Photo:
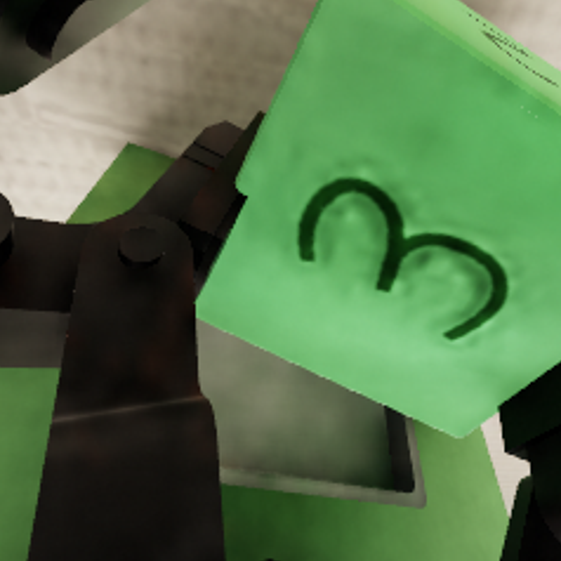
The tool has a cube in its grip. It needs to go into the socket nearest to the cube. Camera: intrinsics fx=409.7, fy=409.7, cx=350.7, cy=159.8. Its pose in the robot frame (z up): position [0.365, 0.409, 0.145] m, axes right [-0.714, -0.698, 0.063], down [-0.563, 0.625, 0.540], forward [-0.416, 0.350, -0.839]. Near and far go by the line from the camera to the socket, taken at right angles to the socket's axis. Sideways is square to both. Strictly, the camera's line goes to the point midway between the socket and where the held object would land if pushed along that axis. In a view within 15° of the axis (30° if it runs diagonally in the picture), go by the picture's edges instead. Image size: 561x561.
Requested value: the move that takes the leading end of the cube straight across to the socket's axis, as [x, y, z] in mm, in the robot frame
[2.8, 0.8, 4.9]

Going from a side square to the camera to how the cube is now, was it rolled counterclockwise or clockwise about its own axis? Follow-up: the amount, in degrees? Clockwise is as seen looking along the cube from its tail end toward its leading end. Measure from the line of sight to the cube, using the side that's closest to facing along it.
counterclockwise, 22.1°

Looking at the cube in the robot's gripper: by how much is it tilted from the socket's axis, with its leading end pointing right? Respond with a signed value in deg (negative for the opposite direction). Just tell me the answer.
-4.2

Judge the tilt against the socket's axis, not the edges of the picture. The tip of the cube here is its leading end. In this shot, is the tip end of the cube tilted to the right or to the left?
It's tilted to the left.

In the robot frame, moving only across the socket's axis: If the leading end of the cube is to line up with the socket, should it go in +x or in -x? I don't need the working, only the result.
+x

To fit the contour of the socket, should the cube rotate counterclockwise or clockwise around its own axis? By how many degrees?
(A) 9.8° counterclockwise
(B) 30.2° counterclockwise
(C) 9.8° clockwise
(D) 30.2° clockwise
A

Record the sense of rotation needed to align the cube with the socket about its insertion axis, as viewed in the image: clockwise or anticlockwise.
anticlockwise

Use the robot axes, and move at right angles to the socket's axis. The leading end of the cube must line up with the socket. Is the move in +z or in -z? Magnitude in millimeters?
+z, 4.9 mm

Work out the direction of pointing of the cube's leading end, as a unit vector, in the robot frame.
[-0.24, 0.97, -0.04]

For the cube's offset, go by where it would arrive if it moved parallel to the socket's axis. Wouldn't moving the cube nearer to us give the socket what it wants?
Yes

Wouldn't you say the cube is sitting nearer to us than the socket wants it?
No

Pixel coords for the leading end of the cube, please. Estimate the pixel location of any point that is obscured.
(346, 268)

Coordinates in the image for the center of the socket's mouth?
(294, 340)

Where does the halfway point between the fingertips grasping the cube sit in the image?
(396, 218)

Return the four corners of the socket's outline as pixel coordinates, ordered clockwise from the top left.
(204, 226), (382, 281), (417, 494), (123, 454)

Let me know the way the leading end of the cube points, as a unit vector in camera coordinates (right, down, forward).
[-0.51, 0.72, 0.47]

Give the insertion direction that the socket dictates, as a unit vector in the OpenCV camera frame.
[-0.46, 0.76, 0.46]

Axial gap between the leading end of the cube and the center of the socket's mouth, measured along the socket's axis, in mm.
30.0 mm

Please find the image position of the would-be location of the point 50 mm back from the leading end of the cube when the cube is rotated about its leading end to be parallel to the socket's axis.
(443, 128)

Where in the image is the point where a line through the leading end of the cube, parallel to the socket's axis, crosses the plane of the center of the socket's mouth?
(303, 328)
